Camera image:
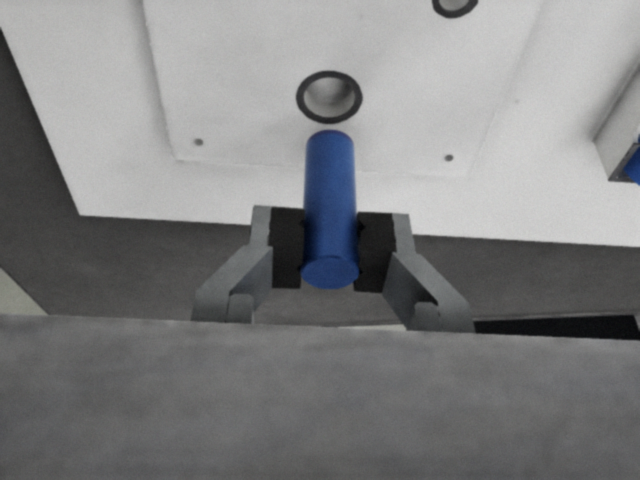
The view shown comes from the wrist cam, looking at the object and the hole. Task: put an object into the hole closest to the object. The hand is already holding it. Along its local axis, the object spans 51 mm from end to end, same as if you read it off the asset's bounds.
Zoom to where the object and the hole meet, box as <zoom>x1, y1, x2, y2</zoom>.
<zoom>140, 40, 430, 330</zoom>
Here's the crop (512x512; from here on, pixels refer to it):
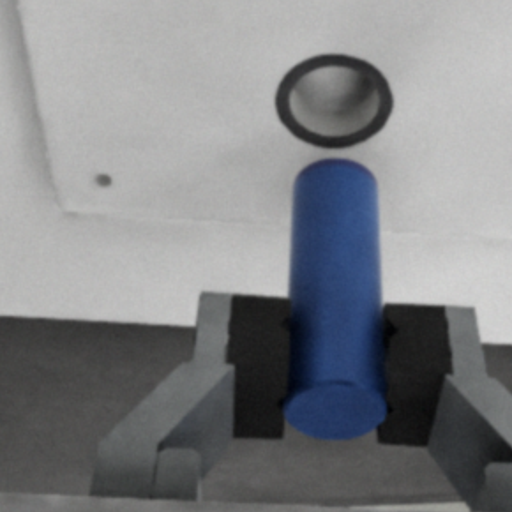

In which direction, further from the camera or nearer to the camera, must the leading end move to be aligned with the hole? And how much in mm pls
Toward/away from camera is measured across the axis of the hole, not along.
10 mm nearer

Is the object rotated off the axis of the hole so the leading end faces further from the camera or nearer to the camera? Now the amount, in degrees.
1° further

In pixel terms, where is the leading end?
[335, 189]

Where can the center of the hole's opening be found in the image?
[334, 103]

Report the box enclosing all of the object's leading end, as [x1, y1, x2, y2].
[292, 155, 378, 220]

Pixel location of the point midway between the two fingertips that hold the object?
[333, 321]

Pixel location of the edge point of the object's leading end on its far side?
[335, 220]

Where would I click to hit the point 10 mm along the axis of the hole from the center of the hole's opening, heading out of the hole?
[333, 140]

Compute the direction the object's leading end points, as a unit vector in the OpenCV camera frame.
[0.01, -0.79, 0.62]

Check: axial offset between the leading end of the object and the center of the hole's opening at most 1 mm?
no

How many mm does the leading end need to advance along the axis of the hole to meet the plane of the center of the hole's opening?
12 mm

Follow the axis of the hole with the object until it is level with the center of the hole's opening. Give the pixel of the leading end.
[335, 144]
